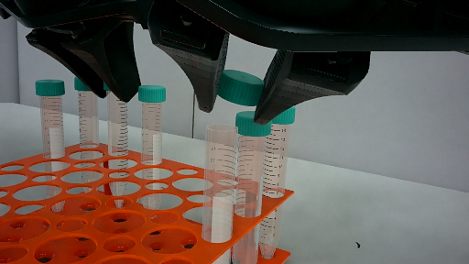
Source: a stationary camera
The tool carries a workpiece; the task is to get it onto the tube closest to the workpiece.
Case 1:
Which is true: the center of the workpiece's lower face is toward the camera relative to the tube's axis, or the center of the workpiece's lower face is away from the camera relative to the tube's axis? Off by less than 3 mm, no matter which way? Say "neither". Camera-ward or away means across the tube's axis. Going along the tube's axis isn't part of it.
Toward
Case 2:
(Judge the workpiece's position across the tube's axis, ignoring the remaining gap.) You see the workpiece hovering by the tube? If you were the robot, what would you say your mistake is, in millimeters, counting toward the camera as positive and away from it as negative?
+11.9 mm
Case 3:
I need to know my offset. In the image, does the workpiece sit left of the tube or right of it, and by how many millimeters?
Right of it, 7.0 mm
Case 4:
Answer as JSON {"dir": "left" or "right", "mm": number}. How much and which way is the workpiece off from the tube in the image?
{"dir": "right", "mm": 7.0}
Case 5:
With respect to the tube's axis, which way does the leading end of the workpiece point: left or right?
Left
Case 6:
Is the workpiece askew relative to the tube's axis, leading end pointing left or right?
Left
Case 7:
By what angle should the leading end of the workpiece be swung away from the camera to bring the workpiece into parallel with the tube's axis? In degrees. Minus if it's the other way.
-7
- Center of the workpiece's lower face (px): (237,97)
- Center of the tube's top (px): (222,127)
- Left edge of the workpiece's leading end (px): (215,91)
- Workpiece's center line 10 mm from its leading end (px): (243,77)
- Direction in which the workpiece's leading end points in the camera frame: [-0.26, 0.90, 0.36]
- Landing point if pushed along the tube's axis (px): (235,133)
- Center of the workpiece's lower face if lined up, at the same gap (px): (223,92)
